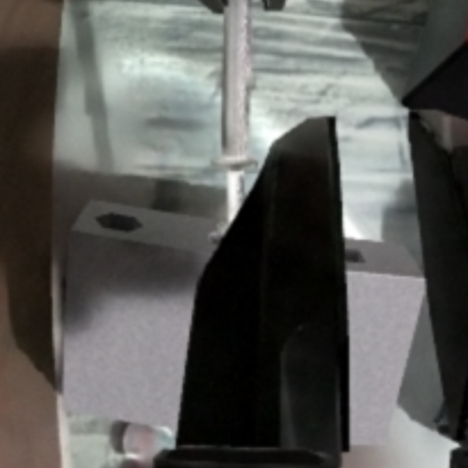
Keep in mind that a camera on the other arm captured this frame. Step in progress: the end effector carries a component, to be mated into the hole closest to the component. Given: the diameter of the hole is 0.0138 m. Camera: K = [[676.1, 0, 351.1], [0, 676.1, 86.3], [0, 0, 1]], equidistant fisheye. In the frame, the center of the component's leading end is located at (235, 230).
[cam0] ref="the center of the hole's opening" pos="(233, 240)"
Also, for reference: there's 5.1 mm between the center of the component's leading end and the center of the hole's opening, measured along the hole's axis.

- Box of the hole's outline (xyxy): [207, 230, 258, 250]
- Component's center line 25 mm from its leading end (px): (235, 135)
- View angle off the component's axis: 74°
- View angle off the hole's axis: 69°
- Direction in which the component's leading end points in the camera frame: [-0.03, 1.00, 0.07]
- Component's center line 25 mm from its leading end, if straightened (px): (250, 138)
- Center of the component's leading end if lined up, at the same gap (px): (235, 222)
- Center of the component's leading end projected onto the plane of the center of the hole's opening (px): (233, 248)
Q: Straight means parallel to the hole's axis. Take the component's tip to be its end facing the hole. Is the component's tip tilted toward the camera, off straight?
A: Yes.
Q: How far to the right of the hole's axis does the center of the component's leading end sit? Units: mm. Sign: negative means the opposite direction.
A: 0
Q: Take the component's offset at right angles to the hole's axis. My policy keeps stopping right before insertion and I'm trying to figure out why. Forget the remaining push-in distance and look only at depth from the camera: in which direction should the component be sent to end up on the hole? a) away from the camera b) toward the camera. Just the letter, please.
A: a
